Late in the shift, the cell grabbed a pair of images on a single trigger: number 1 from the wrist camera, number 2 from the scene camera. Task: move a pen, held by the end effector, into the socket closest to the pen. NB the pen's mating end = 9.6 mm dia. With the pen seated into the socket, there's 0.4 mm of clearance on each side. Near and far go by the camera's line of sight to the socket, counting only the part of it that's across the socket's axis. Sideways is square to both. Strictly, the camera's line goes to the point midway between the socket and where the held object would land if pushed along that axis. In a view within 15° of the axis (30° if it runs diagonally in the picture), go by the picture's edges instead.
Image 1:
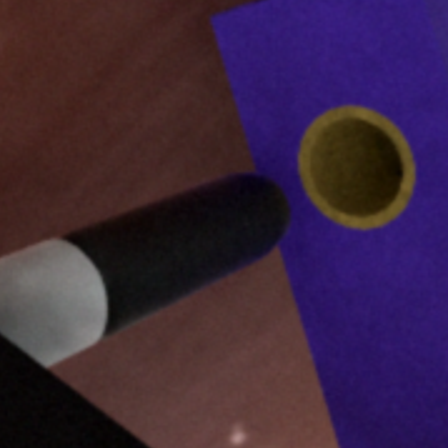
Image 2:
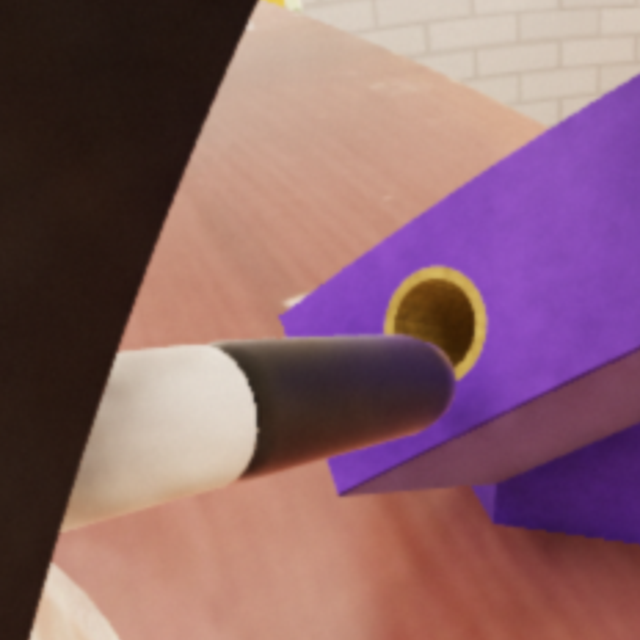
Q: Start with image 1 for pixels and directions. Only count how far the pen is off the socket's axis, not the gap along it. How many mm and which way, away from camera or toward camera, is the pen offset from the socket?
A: 7.6 mm away from the camera.
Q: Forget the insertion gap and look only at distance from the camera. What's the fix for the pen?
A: Move it toward the camera.
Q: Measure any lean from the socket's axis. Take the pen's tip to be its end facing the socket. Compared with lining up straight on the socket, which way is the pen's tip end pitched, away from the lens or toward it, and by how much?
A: Toward the lens, 9°
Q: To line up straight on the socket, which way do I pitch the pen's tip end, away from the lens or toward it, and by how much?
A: Away from the lens, 9°
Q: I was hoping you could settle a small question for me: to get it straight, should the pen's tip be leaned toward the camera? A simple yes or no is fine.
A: No
